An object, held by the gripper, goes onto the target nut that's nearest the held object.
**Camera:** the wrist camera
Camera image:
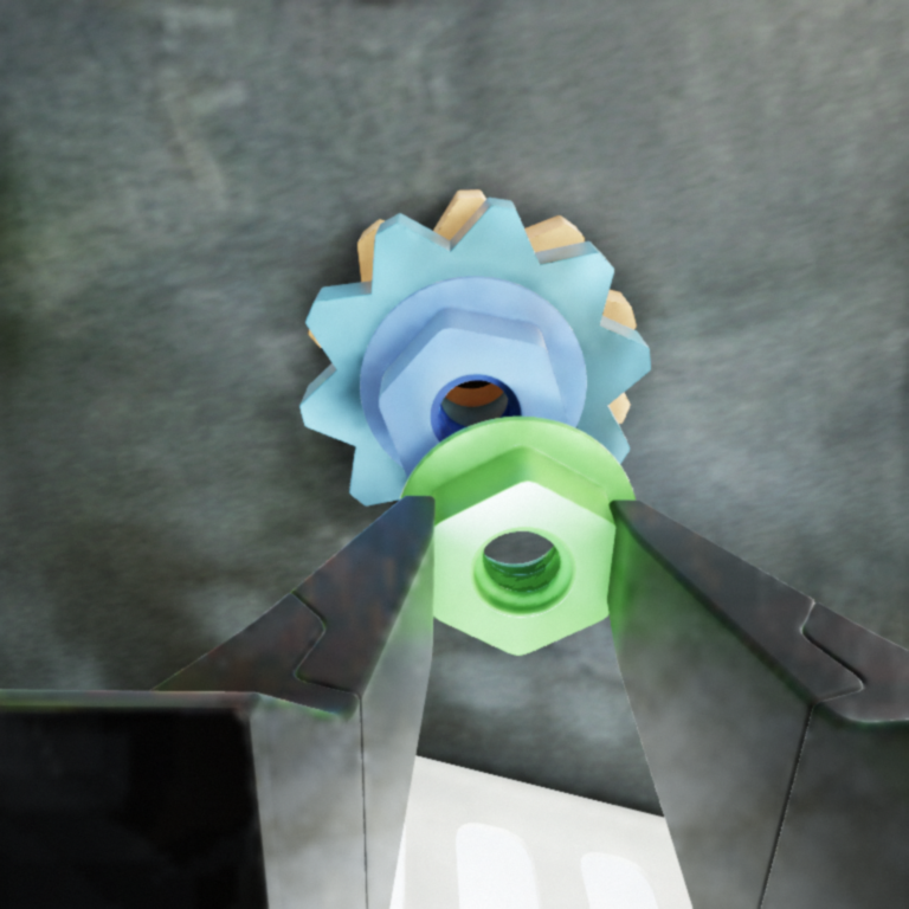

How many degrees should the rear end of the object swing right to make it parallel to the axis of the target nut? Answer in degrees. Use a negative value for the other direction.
0
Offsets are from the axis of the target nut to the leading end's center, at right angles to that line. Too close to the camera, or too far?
Too far.
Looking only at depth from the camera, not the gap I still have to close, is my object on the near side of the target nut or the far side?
It's on the far side.
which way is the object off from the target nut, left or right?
right
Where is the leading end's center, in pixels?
[515, 524]
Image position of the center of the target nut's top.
[475, 418]
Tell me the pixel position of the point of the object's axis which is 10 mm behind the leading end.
[521, 563]
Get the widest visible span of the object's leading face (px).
240 px
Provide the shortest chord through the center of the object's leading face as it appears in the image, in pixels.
205 px
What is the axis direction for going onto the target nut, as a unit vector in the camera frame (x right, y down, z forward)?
[-0.01, -0.43, 0.90]
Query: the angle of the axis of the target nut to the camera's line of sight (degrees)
23°
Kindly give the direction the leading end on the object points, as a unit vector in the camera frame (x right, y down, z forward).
[-0.01, -0.43, 0.90]
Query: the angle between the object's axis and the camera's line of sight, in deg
31°
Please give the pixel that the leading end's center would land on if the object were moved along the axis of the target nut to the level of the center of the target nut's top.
[514, 515]
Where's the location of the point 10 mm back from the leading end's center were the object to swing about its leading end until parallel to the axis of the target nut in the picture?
[521, 563]
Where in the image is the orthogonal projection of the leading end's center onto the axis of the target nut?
[476, 426]
